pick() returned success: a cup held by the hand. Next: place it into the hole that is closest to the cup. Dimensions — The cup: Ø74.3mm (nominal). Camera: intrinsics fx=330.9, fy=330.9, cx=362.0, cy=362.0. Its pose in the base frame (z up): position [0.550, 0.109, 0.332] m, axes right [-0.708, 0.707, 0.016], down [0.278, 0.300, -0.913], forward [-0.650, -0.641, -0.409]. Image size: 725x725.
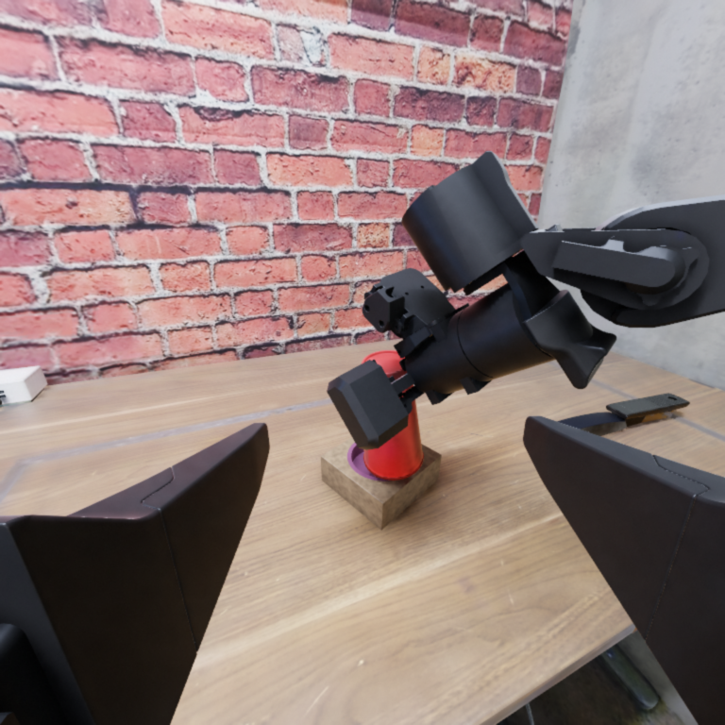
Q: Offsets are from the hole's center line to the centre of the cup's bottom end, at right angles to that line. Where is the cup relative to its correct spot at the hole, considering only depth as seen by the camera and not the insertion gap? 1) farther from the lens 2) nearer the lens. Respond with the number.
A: 2
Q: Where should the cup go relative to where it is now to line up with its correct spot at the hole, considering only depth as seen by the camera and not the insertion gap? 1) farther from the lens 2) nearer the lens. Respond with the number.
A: 1
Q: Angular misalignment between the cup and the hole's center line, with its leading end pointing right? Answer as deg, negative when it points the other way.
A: 6
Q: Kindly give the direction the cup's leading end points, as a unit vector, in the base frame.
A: [-0.15, 0.02, -0.99]
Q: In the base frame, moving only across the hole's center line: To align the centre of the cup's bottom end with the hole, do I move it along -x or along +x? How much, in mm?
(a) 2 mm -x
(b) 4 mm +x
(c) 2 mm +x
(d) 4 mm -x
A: d
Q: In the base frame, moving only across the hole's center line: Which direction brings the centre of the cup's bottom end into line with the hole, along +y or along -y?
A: -y
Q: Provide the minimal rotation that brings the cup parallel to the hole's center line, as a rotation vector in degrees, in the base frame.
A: [-1, -9, 0]
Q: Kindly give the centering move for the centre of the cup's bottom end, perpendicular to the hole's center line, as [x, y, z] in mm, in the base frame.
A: [-4.3, -22.9, 0.0]
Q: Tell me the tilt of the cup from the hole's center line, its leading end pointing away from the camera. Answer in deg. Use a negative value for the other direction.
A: 6
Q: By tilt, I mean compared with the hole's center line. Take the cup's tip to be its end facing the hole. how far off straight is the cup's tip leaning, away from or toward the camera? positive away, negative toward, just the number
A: +6°
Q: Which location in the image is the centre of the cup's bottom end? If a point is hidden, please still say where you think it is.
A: (393,456)
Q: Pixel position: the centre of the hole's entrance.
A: (381,455)
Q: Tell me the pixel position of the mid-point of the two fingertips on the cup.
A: (379,389)
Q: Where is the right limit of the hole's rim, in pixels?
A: (412,458)
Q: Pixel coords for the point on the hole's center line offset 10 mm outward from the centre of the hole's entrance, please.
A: (381,449)
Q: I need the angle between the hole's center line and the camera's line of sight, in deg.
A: 50°
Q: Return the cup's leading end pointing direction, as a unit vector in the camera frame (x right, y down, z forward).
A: [0.11, 0.87, 0.49]
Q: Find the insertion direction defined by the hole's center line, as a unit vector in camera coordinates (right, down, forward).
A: [-0.02, 0.91, 0.41]
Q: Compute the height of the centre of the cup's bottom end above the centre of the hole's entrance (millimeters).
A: 15 mm
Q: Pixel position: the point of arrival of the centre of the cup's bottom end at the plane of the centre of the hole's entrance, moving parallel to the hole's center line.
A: (392,466)
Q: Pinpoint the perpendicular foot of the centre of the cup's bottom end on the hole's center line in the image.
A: (382,446)
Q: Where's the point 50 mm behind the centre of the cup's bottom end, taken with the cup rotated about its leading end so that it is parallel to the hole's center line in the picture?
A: (395,423)
